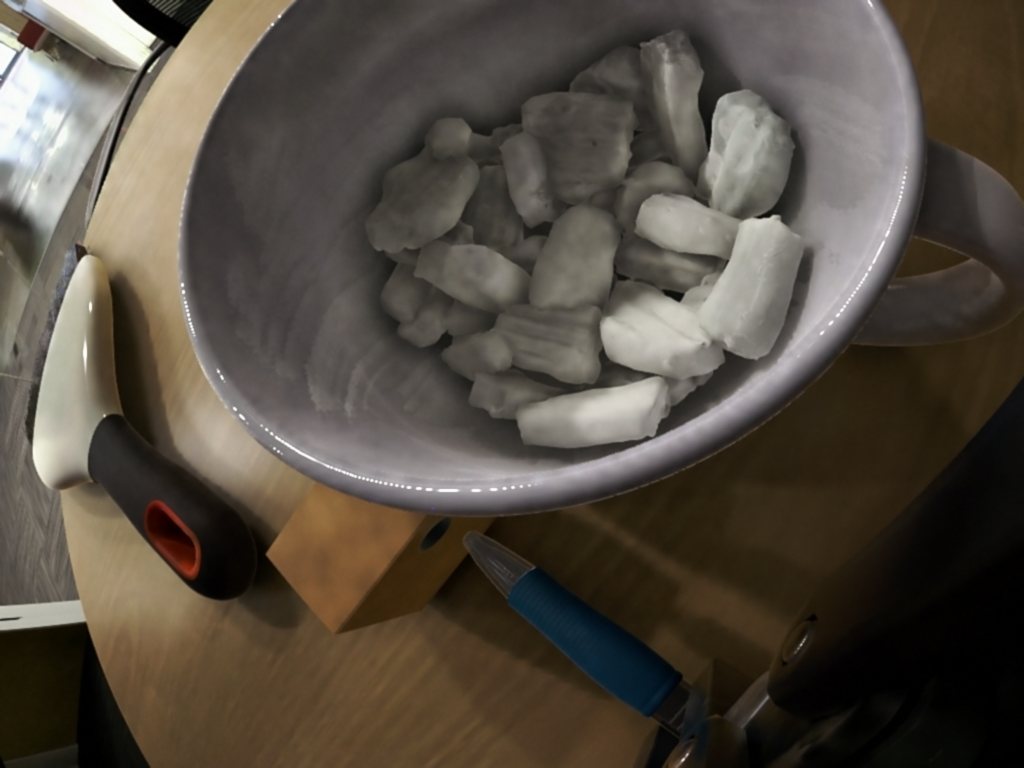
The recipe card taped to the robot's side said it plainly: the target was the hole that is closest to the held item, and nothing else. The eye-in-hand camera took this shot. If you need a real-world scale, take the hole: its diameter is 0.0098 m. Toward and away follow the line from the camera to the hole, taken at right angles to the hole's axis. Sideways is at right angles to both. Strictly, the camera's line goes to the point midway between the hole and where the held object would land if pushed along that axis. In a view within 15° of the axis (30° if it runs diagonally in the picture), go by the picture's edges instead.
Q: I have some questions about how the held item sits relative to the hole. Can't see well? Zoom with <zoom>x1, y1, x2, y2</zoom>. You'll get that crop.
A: <zoom>340, 450, 570, 680</zoom>
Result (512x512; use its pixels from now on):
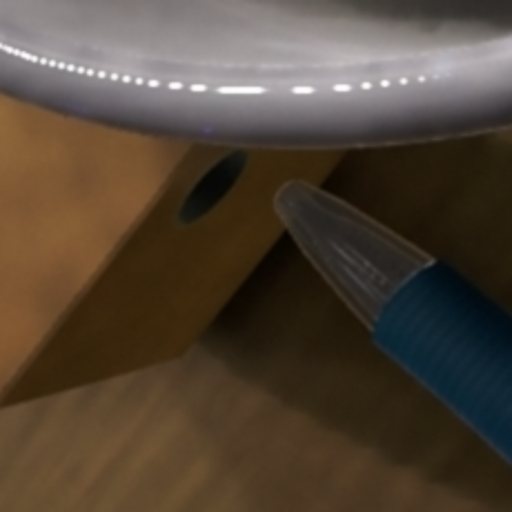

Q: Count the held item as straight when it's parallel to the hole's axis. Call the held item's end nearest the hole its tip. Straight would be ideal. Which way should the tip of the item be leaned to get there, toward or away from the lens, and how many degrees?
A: Toward the lens, 13°

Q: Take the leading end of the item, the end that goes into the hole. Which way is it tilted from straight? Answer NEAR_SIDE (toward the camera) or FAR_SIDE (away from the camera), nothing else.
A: FAR_SIDE

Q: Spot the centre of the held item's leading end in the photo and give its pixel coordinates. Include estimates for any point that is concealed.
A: (286, 193)

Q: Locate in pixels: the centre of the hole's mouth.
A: (213, 187)

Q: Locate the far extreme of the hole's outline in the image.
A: (224, 196)

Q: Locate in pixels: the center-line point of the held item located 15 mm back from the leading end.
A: (393, 288)

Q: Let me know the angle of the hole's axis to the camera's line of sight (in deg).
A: 73

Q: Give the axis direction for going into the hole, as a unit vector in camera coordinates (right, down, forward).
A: [-0.76, -0.54, 0.36]

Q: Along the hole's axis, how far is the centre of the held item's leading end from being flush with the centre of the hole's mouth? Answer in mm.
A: 5 mm

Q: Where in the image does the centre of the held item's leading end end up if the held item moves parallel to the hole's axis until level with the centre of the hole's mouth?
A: (246, 158)

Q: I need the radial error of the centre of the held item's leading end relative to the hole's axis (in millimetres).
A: 5
